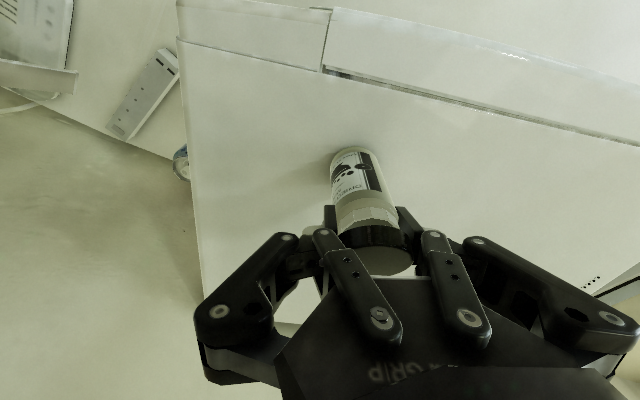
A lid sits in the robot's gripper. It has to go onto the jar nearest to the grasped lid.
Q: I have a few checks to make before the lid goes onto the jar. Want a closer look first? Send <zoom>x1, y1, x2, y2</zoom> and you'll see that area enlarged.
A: <zoom>280, 190, 420, 330</zoom>
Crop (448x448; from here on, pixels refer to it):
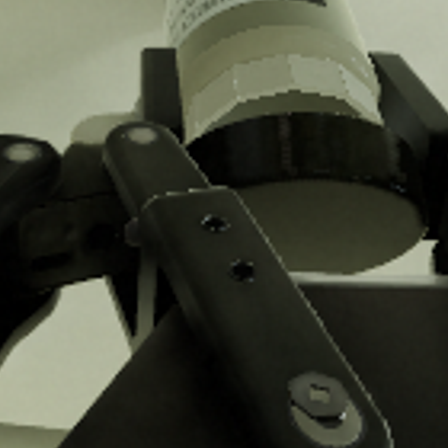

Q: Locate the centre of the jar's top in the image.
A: [285, 161]

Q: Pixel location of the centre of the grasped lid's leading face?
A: [288, 176]

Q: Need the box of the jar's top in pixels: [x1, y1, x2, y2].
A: [184, 85, 387, 226]

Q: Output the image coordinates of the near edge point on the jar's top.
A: [269, 87]

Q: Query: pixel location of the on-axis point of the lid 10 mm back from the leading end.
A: [294, 227]

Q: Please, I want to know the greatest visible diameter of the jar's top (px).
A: 203 px

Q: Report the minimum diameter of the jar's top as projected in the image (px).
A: 138 px

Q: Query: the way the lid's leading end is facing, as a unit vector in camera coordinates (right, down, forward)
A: [0.02, -0.79, 0.61]

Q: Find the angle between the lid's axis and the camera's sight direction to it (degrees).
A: 62.6°

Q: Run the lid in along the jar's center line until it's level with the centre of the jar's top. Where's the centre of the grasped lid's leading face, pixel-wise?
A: [283, 151]

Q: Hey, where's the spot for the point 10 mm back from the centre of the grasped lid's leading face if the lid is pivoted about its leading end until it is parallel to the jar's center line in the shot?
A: [297, 219]

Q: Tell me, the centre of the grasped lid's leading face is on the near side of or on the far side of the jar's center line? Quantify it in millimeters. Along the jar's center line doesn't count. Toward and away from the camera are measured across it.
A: Near side, 2.7 mm

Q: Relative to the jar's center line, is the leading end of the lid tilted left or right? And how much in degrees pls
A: Right, 4.9°

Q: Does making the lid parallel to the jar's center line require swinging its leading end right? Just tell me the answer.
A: No

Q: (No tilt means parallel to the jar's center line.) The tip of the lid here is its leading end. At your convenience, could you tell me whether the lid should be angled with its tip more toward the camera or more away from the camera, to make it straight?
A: Away

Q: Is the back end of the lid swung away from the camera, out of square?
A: Yes
